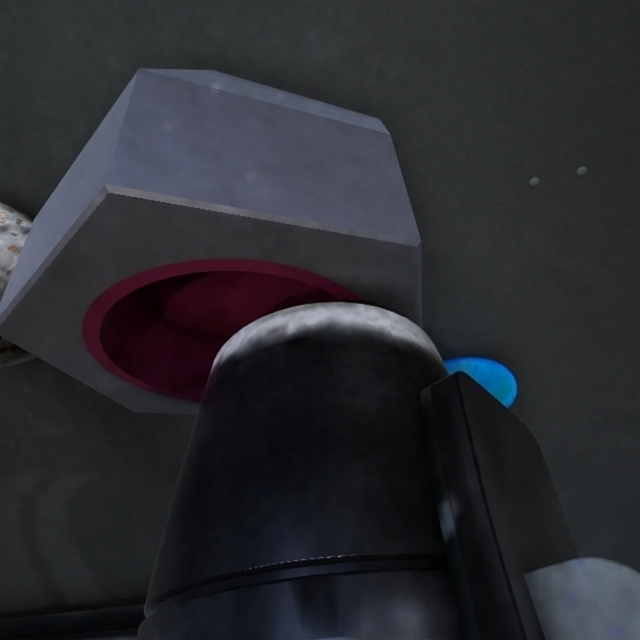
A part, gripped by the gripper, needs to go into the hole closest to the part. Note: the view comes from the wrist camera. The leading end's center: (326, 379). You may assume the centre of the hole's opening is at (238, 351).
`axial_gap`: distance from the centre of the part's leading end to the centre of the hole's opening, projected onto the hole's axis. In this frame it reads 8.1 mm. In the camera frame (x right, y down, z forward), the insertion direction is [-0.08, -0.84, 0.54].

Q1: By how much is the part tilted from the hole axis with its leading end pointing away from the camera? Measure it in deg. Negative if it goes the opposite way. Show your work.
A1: If it were straight, the part would be seen about 66° from end-on
It's seen about 55° from end-on
Its rear end leans 66 - 55 = 11° toward the camera, so its leading end points away from the camera
So: 11
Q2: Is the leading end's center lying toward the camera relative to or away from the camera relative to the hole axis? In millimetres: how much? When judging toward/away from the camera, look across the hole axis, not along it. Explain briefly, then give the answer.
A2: Leading end at (326, 379), hole at (238, 351)
Gap along the axis ≈ 8.1 mm
Pushed straight in, it lands at (323, 348)
Its miss has a component of 0.8 px away from the camera
Scale that way ≈ 2.08 px/mm
Offset = 0.8 / 2.08 = 0.4 mm
So: away, 0.4 mm
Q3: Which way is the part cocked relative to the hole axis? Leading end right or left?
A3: right
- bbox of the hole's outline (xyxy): [100, 271, 362, 399]
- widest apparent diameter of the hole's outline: 263 px
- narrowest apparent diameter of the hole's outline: 128 px
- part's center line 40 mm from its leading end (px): (341, 587)
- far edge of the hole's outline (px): (249, 399)
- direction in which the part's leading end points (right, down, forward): [-0.05, -0.73, 0.68]
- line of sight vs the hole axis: 61°
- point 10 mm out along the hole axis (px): (237, 391)
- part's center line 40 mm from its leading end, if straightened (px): (346, 591)
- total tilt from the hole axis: 11°
